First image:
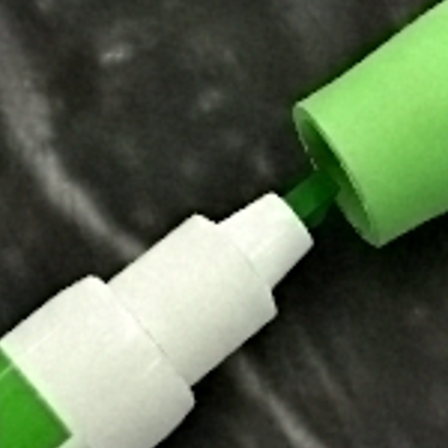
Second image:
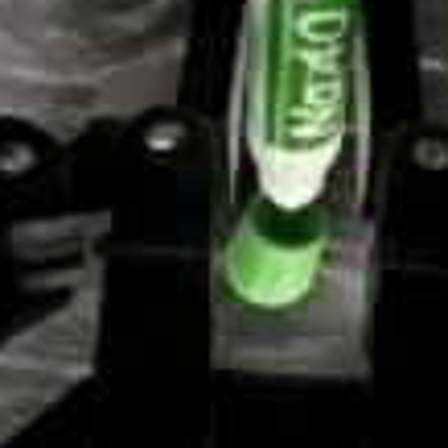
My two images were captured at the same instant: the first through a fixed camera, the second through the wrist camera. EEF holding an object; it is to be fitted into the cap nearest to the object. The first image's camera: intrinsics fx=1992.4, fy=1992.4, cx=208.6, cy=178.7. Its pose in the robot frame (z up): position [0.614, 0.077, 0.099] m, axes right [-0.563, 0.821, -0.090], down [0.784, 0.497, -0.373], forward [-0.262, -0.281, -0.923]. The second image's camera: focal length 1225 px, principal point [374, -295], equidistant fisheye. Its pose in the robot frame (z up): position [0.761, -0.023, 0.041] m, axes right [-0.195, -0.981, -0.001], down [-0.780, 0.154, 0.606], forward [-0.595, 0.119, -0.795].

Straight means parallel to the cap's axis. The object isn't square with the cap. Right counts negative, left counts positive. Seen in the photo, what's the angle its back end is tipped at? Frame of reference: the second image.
8°

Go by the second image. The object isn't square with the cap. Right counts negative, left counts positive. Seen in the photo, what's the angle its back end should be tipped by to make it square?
-8°
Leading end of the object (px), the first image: [331, 182]
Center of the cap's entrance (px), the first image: [335, 177]
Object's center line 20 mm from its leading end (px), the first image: [168, 315]
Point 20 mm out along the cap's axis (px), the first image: [152, 284]
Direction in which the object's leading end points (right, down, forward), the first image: [0.77, -0.62, 0.17]
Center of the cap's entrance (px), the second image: [288, 215]
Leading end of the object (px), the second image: [288, 212]
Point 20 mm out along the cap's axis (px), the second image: [309, 164]
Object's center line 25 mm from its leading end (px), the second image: [293, 143]
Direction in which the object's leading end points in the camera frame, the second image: [-0.09, 0.80, 0.60]
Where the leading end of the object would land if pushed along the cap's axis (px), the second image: [288, 213]
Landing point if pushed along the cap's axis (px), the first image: [335, 179]

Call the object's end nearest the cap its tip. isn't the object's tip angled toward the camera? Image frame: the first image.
no

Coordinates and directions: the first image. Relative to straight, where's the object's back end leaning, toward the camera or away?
It's leaning toward the camera.
